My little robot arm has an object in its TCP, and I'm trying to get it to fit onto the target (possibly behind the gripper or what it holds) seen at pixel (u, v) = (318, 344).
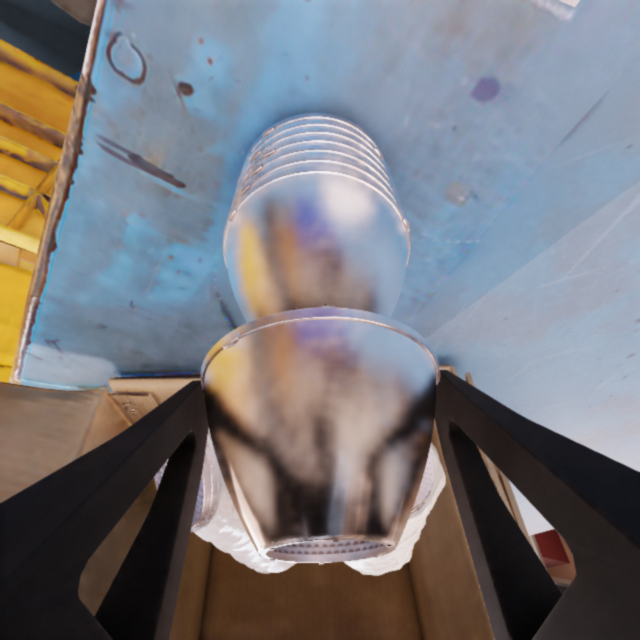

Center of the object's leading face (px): [320, 384]
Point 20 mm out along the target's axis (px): [319, 401]
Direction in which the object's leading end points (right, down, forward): [-0.04, -0.76, 0.64]
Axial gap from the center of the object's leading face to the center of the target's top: 8 mm
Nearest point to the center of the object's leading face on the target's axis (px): [318, 364]
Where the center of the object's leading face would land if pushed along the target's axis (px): [320, 364]
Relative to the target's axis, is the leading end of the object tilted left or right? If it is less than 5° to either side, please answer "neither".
neither
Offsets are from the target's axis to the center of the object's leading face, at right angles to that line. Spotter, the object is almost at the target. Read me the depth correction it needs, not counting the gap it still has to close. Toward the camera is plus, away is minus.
+10 mm
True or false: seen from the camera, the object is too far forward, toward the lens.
False
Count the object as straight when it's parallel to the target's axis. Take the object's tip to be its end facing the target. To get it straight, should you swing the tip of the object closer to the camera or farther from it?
farther
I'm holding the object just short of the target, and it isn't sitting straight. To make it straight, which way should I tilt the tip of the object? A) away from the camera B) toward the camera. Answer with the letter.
A
